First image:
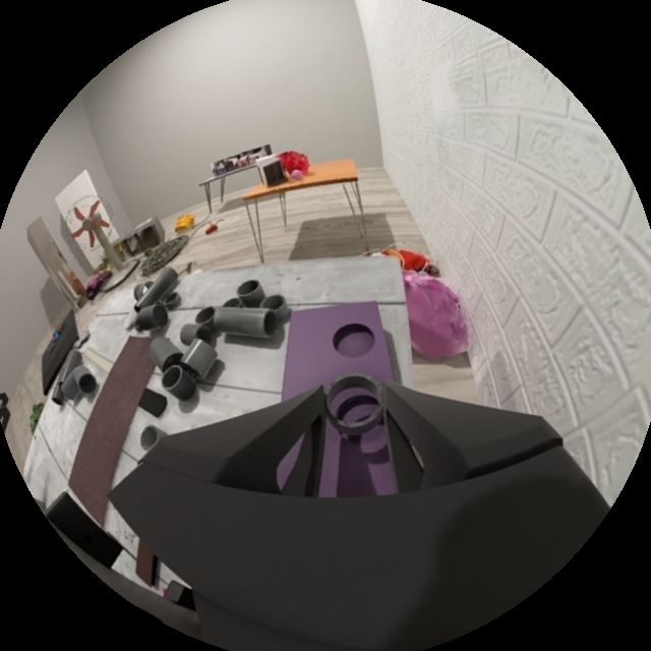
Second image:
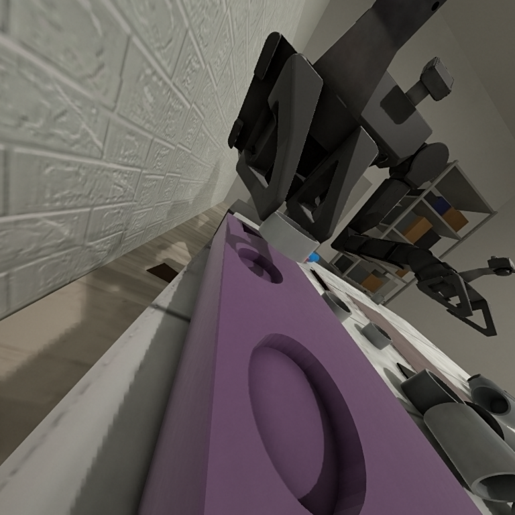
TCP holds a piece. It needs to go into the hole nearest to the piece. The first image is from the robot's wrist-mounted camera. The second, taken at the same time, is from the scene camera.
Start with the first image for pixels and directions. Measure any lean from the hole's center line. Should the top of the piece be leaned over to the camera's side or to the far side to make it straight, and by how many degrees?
To the camera's side, 4 degrees.

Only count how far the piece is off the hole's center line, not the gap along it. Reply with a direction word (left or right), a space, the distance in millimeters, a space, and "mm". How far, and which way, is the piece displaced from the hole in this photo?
left 2.4 mm

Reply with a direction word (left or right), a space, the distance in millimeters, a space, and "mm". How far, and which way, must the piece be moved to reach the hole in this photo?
right 2.4 mm

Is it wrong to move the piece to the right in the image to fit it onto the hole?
No
